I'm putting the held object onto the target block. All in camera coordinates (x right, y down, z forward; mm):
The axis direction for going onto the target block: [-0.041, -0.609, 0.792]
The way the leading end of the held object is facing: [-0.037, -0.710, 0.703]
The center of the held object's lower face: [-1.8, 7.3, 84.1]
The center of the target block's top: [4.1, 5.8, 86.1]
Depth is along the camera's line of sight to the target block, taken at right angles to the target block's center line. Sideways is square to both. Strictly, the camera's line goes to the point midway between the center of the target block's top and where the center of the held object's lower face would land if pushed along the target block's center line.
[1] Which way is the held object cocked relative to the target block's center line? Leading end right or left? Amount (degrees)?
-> Right, 1 degree

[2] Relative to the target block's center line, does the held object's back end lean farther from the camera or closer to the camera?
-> Farther

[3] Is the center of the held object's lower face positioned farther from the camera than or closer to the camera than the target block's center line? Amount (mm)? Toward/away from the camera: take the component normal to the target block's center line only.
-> Closer, 0.4 mm

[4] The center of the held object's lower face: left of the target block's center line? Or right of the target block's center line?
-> Left
